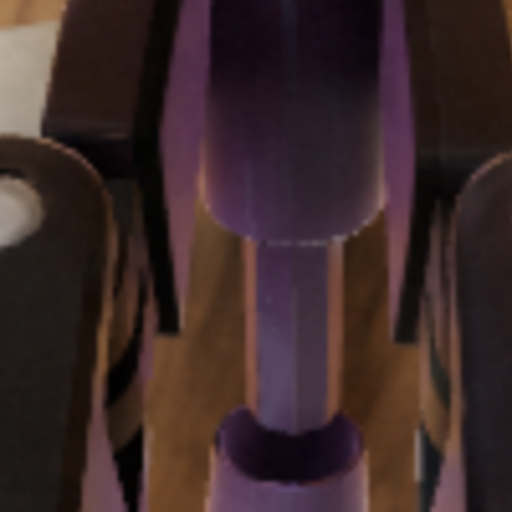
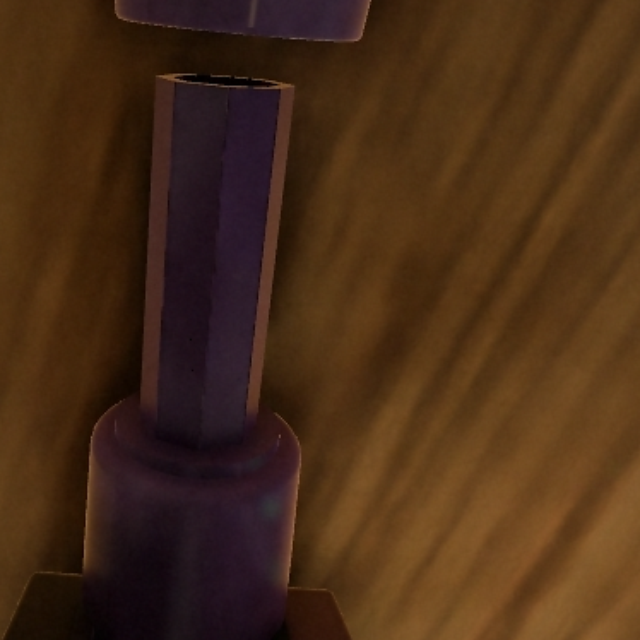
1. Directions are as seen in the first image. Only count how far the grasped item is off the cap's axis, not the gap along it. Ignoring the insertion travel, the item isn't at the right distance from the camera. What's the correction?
Bring it closer to the camera.
